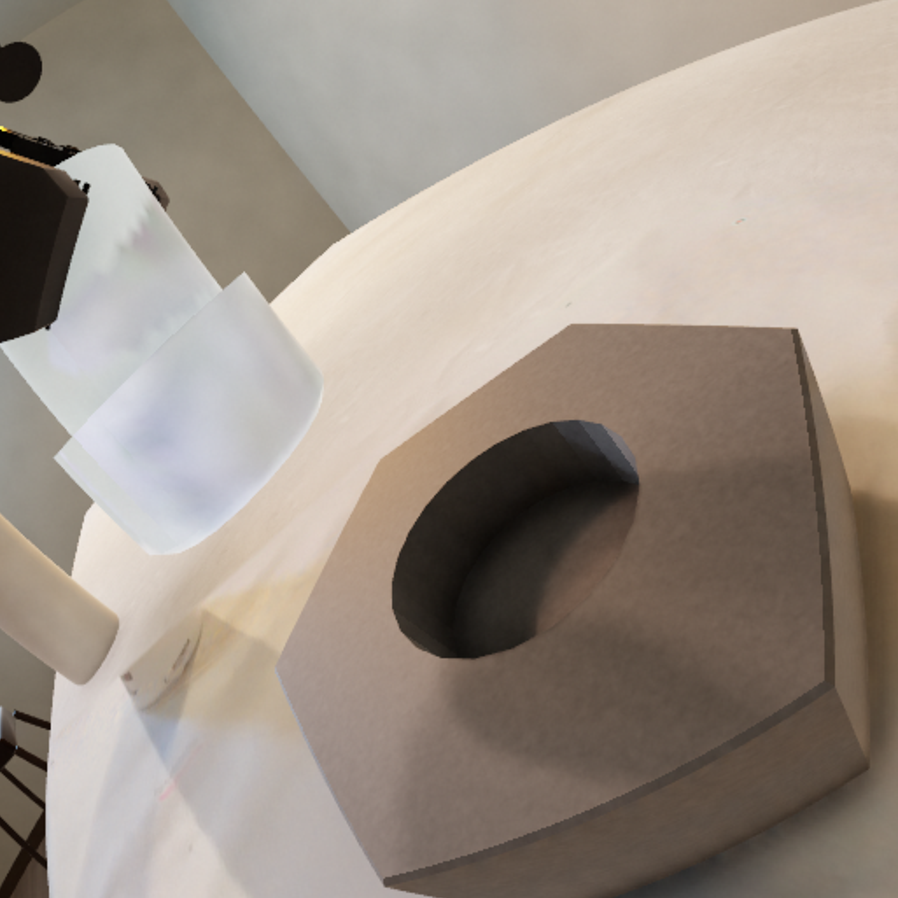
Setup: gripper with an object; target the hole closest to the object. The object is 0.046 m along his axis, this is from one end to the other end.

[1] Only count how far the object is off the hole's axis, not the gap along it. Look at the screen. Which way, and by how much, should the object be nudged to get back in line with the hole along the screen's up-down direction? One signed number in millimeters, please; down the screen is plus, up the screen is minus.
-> -19.6 mm
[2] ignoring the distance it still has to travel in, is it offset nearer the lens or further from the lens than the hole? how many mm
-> further from the lens, 17.9 mm
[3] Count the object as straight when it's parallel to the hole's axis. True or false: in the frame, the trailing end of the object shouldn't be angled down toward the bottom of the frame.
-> False
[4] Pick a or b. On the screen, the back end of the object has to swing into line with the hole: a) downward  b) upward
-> a
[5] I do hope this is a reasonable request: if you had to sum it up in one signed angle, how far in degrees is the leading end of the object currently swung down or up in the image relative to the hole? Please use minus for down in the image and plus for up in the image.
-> -3°
